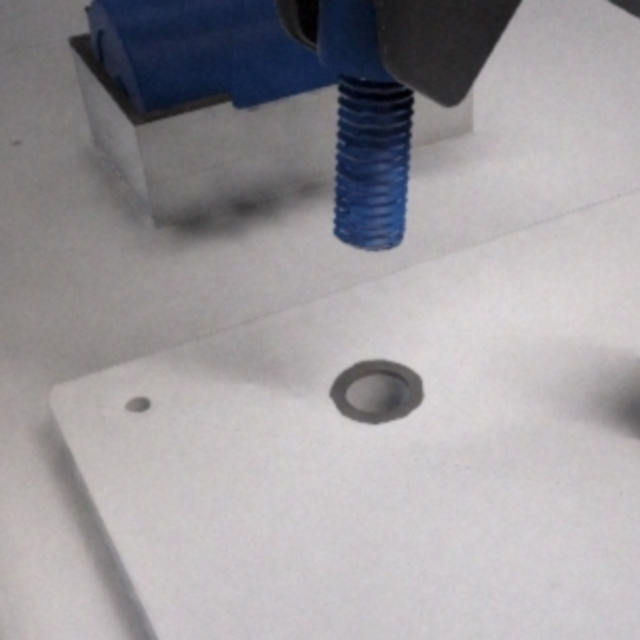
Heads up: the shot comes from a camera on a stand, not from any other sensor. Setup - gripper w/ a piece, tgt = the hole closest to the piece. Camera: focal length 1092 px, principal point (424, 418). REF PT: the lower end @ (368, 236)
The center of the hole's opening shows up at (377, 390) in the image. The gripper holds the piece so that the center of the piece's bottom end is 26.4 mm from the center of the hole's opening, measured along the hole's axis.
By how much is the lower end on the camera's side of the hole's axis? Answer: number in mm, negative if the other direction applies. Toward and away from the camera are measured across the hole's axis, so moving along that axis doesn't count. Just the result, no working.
3.0
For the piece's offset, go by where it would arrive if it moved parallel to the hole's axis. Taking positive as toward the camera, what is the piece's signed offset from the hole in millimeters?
+3.0 mm
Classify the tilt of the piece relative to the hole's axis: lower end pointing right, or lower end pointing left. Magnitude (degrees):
Left, 7 degrees
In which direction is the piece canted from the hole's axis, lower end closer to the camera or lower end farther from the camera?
Closer
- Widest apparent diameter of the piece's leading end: 71 px
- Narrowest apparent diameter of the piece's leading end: 31 px
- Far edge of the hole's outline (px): (376, 369)
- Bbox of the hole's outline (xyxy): [344, 369, 410, 412]
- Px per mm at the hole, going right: 7.4
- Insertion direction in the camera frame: [0.02, 0.73, 0.68]
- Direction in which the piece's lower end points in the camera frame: [-0.09, 0.81, 0.57]
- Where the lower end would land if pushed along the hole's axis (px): (379, 405)
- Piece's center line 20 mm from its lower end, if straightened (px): (358, 73)
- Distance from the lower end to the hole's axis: 3.0 mm
